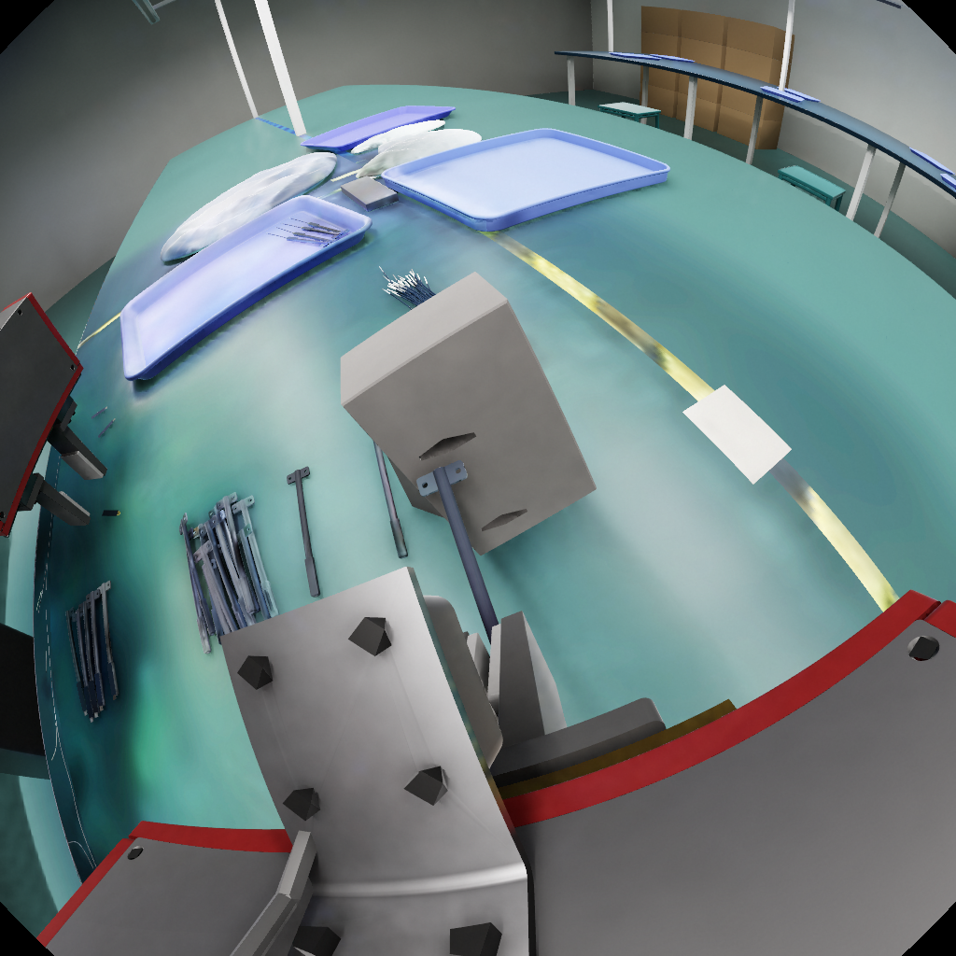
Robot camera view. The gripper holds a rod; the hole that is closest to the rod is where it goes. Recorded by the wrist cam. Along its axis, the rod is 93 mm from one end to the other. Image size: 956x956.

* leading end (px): (438,469)
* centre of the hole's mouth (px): (446,445)
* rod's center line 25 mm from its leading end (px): (459,531)
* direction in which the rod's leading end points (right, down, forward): [-0.32, -0.84, 0.45]
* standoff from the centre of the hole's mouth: 2 mm
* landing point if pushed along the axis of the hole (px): (437,465)
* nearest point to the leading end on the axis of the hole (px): (448,449)

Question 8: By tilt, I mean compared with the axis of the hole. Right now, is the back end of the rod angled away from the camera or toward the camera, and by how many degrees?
Away from the camera, 21 degrees

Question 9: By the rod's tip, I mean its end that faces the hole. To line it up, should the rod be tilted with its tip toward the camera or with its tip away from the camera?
Tilt it 21° with its tip away from the camera.

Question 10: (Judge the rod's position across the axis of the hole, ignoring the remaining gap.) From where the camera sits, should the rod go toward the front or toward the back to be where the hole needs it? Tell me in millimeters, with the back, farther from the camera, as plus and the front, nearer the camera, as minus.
-7 mm

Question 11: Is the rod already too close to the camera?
No
